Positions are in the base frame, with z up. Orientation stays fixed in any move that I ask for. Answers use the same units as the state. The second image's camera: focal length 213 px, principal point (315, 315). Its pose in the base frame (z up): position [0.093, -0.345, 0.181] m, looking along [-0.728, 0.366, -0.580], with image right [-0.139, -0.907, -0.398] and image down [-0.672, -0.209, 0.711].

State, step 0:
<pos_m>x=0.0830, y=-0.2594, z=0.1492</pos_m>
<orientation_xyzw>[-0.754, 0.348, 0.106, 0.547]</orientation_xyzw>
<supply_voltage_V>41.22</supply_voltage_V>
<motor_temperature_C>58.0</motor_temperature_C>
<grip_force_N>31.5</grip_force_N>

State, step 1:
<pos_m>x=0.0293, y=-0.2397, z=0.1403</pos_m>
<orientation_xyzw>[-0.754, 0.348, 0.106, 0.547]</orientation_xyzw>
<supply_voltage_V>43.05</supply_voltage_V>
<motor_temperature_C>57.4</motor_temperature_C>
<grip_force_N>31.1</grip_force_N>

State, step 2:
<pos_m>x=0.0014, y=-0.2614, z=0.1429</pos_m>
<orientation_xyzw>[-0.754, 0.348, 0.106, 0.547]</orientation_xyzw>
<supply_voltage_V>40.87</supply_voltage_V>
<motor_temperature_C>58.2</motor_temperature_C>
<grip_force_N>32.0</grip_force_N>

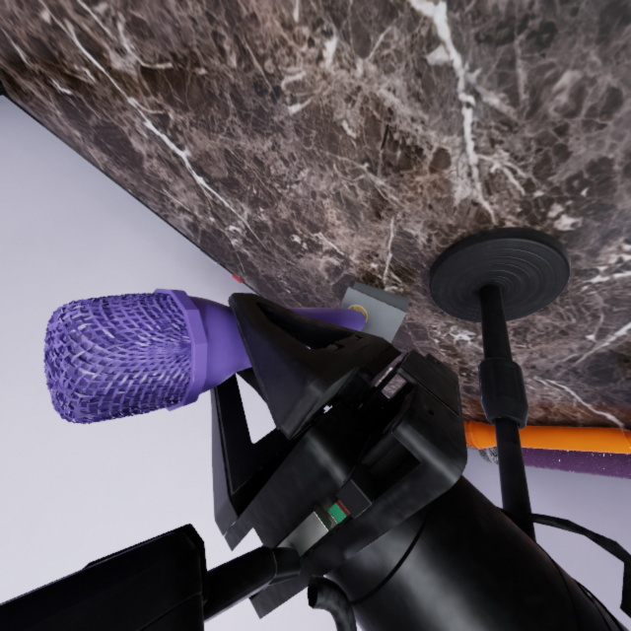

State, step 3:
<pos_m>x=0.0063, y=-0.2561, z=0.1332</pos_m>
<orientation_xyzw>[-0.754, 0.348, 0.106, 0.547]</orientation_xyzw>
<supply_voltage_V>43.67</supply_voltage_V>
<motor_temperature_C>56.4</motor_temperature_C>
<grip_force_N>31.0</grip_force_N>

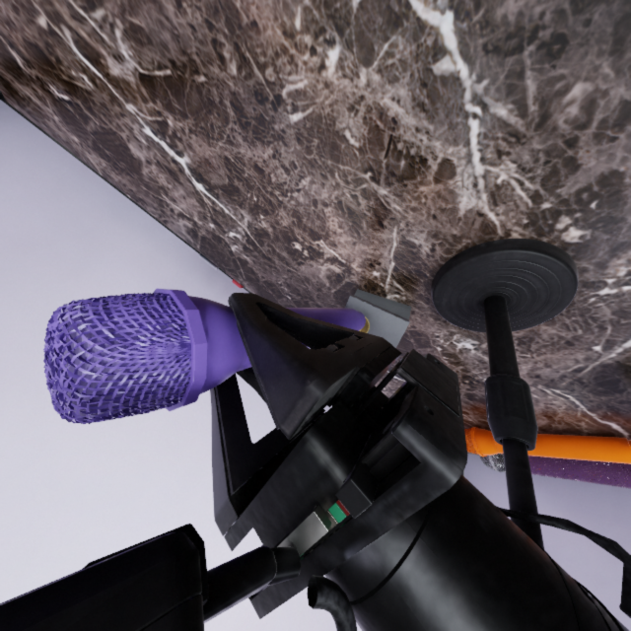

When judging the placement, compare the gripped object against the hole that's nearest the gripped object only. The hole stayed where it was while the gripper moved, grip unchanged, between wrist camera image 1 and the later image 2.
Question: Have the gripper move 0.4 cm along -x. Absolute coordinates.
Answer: x=0.0023, y=-0.2561, z=0.1332
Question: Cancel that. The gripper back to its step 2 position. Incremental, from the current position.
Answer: x=-0.0049, y=-0.0053, z=0.0097
